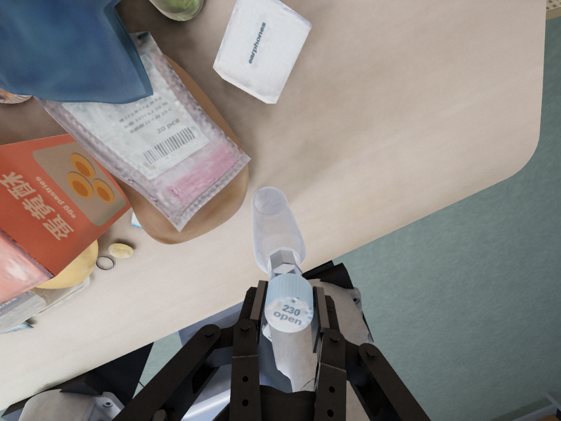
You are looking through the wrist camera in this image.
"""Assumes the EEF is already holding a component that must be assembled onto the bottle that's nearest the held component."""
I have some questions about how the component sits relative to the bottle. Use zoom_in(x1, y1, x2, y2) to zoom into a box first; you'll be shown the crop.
zoom_in(240, 230, 340, 330)
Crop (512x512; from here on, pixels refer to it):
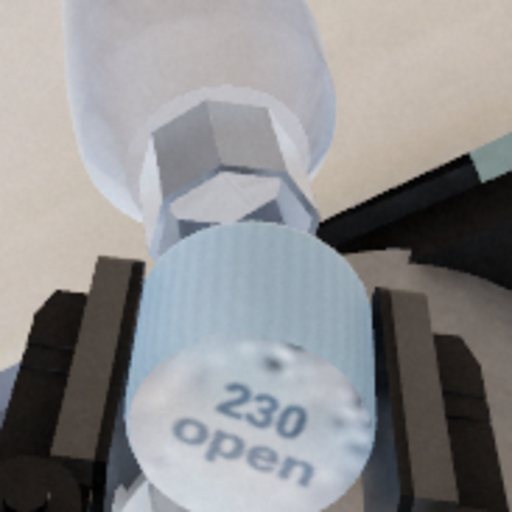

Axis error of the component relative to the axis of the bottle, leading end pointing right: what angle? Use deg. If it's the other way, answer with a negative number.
11

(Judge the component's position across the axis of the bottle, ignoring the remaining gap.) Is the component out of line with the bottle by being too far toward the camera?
Yes

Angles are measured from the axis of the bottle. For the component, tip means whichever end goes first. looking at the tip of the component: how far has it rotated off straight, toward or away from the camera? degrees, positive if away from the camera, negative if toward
+5°

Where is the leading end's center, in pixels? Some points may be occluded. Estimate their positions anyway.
[254, 316]

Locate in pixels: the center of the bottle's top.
[234, 235]

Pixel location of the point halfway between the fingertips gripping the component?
[252, 353]

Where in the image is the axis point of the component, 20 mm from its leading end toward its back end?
[249, 420]

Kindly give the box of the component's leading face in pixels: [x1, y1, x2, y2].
[137, 217, 371, 408]

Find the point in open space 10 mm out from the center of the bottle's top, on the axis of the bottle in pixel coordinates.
[244, 278]

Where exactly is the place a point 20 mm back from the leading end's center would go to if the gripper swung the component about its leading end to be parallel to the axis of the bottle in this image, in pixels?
[279, 425]

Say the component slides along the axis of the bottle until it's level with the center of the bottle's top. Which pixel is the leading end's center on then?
[231, 219]
